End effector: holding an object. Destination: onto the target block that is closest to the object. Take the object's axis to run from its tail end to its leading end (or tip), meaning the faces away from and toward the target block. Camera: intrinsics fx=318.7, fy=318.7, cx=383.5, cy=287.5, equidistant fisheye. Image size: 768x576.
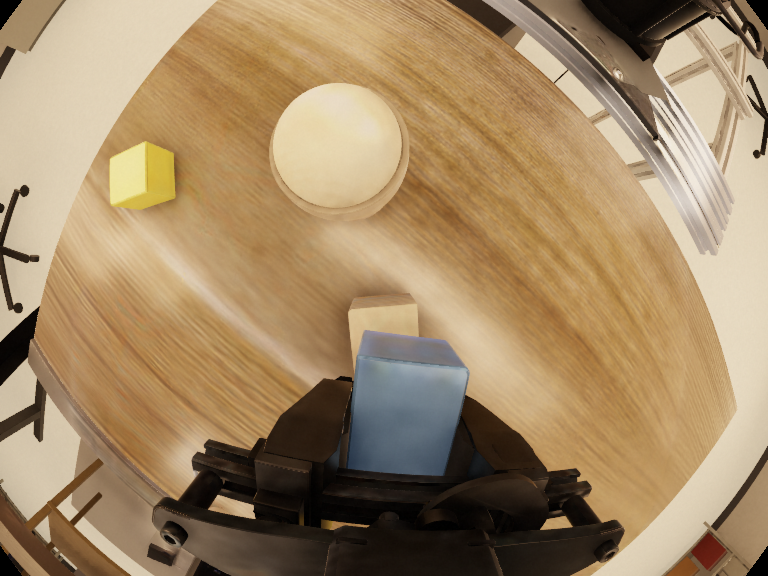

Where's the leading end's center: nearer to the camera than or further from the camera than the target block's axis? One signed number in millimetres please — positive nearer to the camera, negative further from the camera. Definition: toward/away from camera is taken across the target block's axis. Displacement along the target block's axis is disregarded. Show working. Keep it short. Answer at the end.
Leading end at [395, 412], target block at [387, 373]
Gap along the axis ≈ 26.2 mm
Pushed straight on, it lands at [392, 383]
Its miss has a component of 10.6 px further from the camera
Scale that way ≈ 2.04 px/mm
Offset = 10.6 / 2.04 = 5.2 mm
Final answer: -5.2

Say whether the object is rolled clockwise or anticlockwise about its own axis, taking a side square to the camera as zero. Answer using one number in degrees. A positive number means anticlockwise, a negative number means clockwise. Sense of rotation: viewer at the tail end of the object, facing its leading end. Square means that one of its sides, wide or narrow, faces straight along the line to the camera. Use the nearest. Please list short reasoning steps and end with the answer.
Across its leading end, its midline runs from [354, 407] to [435, 415]
Square to the camera, that would run from [354, 414] to [435, 408]
So it's rolled about 12° clockwise
Final answer: -12

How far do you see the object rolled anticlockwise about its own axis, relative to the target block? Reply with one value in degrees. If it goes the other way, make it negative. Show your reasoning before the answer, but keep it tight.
Across its leading end, its midline runs from [354, 407] to [435, 415]
Matched to the target block, that would run from [354, 414] to [435, 408]
So it's rolled about 11° clockwise
Final answer: -11

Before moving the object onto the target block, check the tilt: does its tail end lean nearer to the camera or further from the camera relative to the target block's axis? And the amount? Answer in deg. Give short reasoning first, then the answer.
If it were straight, the object would be seen about 30° from end-on
It's seen about 28° from end-on
Its tail end leans 30 - 28 = 2° nearer to the camera, so its leading end points further from the camera
Final answer: Nearer, 2 degrees

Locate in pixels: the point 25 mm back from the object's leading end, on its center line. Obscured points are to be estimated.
[398, 449]

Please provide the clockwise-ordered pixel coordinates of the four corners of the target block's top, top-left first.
[346, 308], [418, 303], [422, 427], [360, 432]

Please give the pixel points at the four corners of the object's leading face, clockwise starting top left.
[363, 329], [449, 339], [421, 477], [347, 470]

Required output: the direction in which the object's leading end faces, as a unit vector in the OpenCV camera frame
[0.00, -0.09, 1.00]

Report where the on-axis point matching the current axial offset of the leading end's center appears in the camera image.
[389, 400]

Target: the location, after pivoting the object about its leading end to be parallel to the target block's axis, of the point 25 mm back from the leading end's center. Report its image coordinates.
[399, 452]
